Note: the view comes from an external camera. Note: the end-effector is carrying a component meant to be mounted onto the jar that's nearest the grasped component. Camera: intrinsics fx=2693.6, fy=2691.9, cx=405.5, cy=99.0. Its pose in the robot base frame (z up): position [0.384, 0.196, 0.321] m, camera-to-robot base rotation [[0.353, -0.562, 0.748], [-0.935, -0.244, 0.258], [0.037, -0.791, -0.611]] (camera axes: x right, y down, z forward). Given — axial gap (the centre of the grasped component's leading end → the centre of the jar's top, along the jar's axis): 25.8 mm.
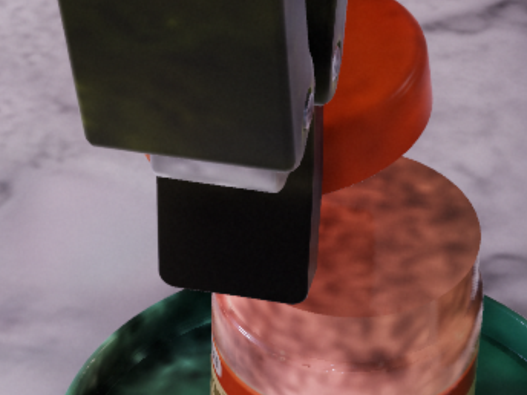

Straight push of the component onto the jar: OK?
Not yet. Tilt the component's top 9 degrees right, pivoting on its lower end. Shift the component 10.2 mm right and 4.8 mm farther from the camera. Then push it straight on.
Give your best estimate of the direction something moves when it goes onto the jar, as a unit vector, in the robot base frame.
[0.00, 0.00, -1.00]
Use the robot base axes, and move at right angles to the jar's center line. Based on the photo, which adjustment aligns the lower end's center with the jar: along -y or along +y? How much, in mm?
-y, 7.8 mm
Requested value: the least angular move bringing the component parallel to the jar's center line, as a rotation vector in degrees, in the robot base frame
[9, 1, 0]
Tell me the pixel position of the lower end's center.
[285, 113]
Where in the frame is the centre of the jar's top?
[351, 228]
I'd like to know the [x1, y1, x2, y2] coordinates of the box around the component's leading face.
[140, 29, 433, 205]
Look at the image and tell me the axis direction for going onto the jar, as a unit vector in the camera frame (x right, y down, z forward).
[-0.04, 0.79, 0.61]
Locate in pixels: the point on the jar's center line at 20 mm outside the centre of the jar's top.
[355, 125]
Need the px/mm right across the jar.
6.5
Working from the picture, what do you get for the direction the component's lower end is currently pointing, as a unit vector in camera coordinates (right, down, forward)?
[0.11, 0.81, 0.58]
